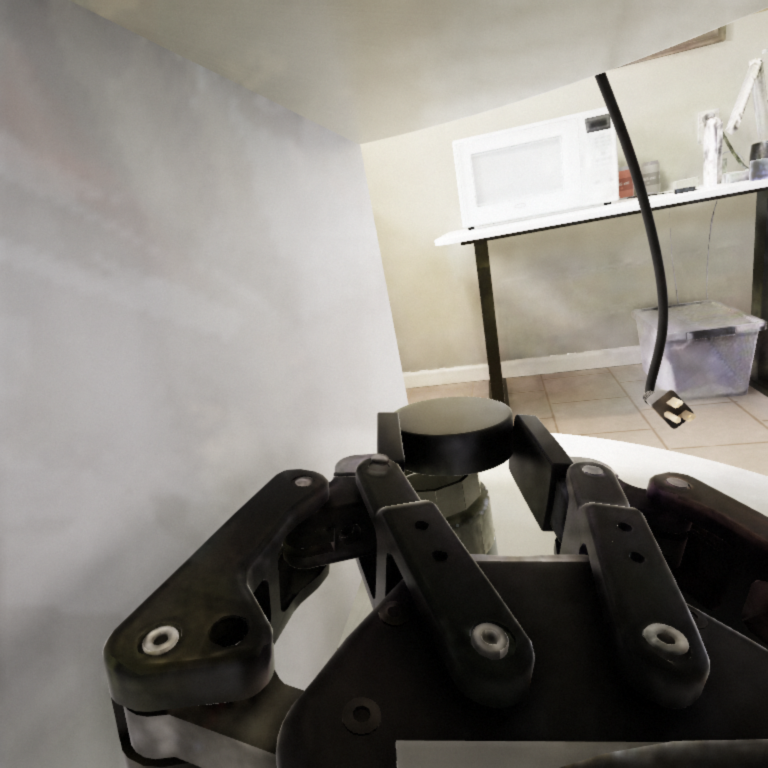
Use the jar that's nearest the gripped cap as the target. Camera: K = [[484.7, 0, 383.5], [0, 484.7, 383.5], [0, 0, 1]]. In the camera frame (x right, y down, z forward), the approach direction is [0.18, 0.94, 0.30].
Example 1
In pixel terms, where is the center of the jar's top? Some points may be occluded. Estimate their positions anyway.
x=425, y=465
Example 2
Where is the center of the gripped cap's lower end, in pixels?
x=451, y=450
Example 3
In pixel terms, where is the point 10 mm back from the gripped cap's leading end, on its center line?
x=449, y=425
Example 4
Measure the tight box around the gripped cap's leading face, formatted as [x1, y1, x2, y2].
[391, 429, 514, 477]
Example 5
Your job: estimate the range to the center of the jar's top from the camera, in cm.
18.3 cm
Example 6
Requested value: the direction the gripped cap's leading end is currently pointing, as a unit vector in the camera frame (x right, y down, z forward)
[0.12, 0.96, 0.24]
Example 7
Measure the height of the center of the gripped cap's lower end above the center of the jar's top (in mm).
4.5
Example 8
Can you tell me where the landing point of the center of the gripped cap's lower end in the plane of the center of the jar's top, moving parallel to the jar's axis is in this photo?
x=453, y=461
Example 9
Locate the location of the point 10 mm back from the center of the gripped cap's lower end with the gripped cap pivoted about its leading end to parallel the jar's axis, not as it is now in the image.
x=447, y=425
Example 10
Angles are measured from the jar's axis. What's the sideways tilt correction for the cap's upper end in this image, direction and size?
Left, 3°
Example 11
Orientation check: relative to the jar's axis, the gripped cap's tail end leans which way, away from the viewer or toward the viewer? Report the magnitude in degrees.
3 degrees away
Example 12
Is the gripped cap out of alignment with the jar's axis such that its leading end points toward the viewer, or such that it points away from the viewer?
Toward
